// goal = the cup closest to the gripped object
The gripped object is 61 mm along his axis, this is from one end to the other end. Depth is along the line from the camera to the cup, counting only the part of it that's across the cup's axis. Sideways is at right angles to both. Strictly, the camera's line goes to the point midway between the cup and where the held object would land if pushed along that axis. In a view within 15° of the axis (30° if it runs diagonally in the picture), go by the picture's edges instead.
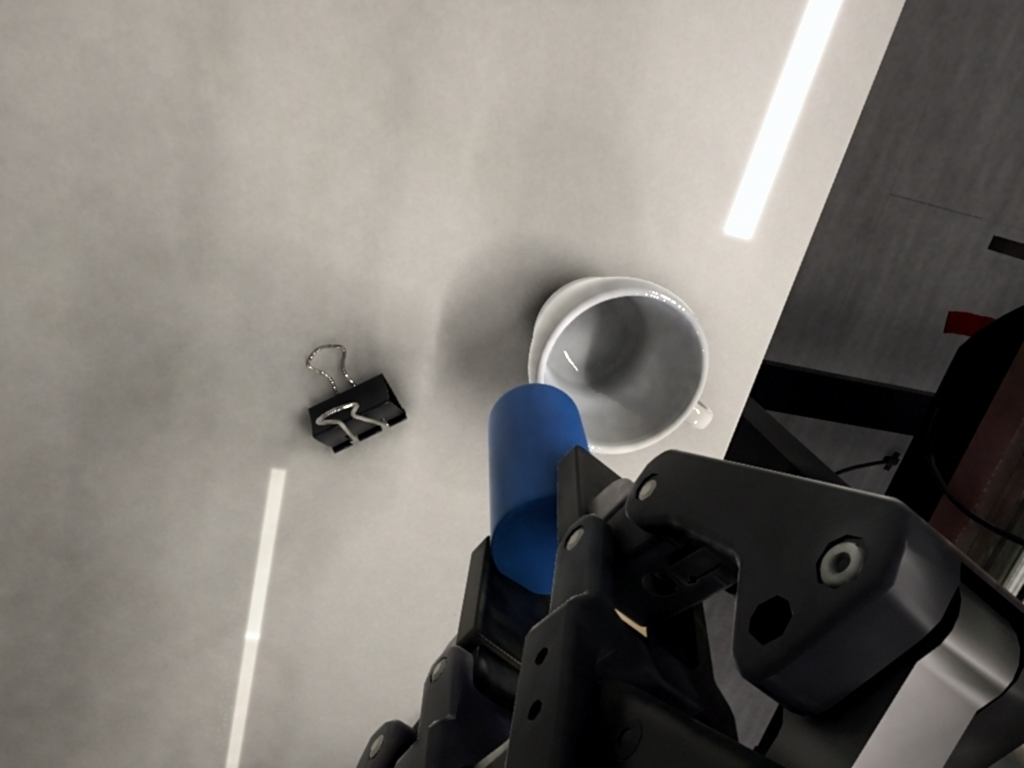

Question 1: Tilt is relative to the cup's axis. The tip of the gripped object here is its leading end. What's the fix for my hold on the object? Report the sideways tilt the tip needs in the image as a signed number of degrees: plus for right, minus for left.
-7°
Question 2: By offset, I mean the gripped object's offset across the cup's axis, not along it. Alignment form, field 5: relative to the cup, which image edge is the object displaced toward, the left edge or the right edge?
Left edge
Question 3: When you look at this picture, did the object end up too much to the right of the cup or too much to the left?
left
